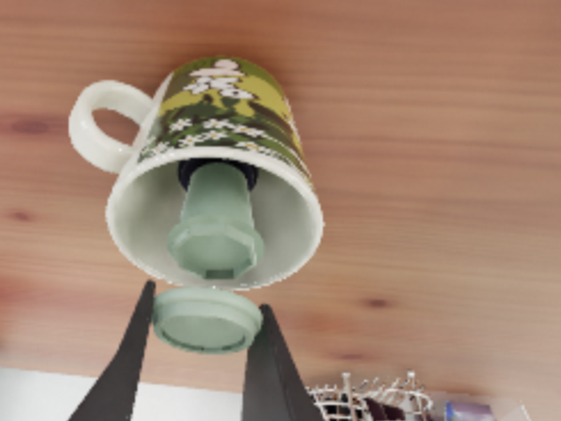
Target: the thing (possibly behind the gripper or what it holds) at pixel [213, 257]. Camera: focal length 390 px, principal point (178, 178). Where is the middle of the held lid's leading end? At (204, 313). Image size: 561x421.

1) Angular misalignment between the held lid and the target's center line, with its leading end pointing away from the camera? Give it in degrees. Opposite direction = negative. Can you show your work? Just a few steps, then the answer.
If it were straight, the held lid would be seen about 62° from end-on
It's seen about 66° from end-on
Its tail end leans 66 - 62 = 4° further from the camera, so its leading end points nearer to the camera
=> -4
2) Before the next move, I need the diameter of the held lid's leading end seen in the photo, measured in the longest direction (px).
114 px
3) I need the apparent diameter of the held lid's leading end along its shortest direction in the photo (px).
49 px
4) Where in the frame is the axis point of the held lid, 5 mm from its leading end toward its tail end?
(203, 329)
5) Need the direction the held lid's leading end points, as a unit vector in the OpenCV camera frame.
[0.11, -0.73, 0.68]
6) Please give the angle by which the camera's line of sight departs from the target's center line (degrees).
54 degrees
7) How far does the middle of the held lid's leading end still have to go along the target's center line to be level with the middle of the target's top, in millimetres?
21.5 mm
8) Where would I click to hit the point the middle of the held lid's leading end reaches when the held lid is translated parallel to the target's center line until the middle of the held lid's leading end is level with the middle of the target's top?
(208, 258)
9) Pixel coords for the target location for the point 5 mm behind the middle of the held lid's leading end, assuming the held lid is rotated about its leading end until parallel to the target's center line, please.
(203, 328)
